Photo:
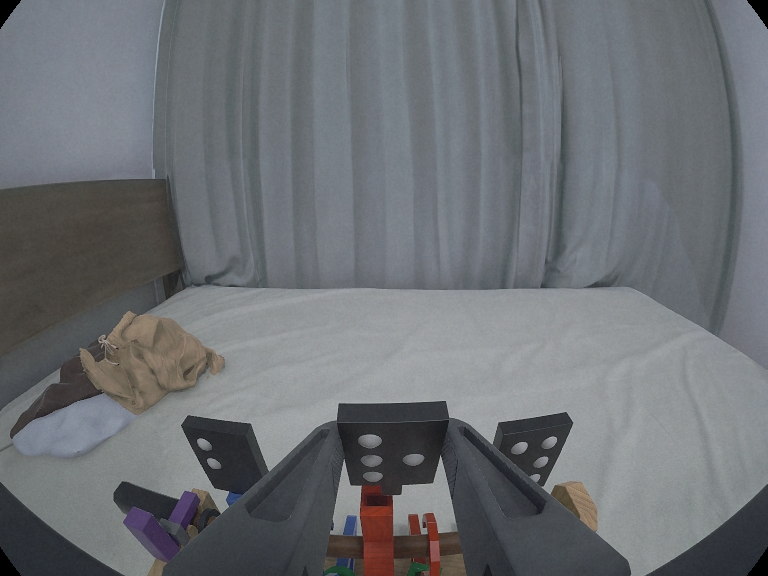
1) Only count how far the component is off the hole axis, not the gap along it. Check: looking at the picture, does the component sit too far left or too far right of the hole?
Too far right
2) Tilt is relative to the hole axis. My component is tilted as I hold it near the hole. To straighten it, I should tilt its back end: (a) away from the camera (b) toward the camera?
a
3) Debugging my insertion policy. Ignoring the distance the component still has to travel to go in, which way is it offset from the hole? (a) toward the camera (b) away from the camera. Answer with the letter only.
a
